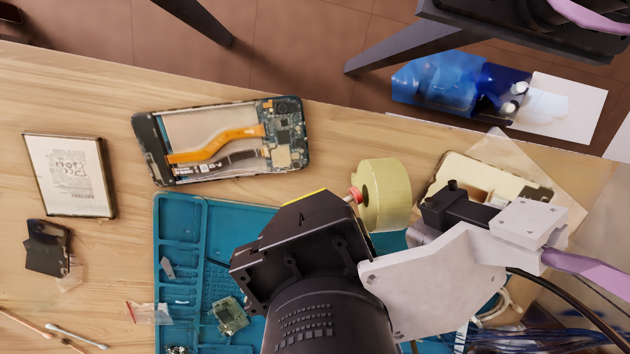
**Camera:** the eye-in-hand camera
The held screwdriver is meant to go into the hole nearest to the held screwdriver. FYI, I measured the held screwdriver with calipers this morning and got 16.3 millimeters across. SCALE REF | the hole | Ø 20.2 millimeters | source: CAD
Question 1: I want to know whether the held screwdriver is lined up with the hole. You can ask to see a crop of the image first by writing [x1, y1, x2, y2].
[300, 150, 400, 250]
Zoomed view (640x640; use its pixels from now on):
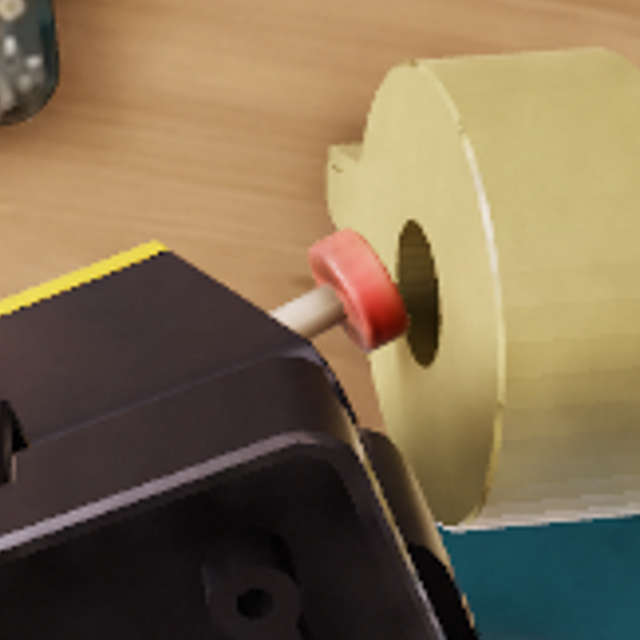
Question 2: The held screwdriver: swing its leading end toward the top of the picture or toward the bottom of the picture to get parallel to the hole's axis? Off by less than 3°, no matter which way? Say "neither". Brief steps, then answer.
Leading end at (378, 279)
10 mm back along its center line: (314, 313)
If it were straight, that would be at (305, 284)
The difference has a component of 29.4 px toward the bottom of the picture
At about 7.43 px/mm, that's 29.4 / 7.43 = 4.0 mm
Its back end leans asin(4.0 / 10) = 24° that way, so its leading end points toward the top of the picture
=> Down
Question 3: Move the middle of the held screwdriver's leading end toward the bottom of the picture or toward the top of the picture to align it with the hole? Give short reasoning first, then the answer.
Leading end at (378, 279), hole at (417, 293)
Gap along the axis ≈ 5.1 mm
Pushed straight in, it lands at (415, 276)
Its miss has a component of 17.5 px toward the top of the picture
Scale that way ≈ 7.39 px/mm
Offset = 17.5 / 7.39 = 2.4 mm
=> Down
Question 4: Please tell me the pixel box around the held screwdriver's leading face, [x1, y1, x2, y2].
[347, 226, 411, 332]
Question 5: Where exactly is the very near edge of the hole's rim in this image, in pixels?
(439, 292)
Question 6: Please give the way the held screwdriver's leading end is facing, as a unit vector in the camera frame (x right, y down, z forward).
[0.88, -0.46, 0.09]
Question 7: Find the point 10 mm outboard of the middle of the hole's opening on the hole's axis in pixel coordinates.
(344, 299)
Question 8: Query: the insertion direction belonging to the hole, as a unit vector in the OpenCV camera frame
[0.99, -0.07, 0.08]
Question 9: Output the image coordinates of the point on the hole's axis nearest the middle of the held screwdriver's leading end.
(380, 296)
